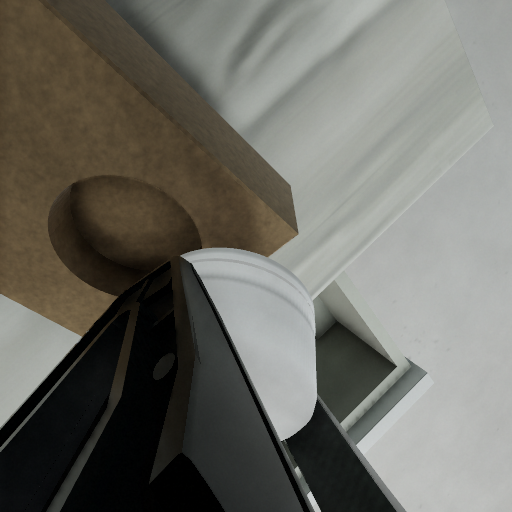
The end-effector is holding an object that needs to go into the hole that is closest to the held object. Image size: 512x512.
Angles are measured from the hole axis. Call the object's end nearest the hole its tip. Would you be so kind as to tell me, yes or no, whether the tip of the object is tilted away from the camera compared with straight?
No
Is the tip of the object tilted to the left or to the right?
The tip is tilted to the right.
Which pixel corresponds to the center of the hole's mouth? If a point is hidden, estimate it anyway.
(126, 245)
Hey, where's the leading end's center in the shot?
(231, 310)
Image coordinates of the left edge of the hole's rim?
(47, 223)
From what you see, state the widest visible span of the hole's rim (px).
159 px
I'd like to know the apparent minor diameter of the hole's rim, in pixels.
117 px
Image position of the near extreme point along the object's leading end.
(258, 253)
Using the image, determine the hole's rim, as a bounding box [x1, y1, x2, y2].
[47, 175, 201, 299]
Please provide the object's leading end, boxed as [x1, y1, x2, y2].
[151, 247, 314, 357]
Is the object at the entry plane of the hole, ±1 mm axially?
No
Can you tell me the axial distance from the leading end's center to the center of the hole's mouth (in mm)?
20.0 mm
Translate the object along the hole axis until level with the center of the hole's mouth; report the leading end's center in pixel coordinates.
(236, 250)
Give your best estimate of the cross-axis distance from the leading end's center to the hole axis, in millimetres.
26.3 mm
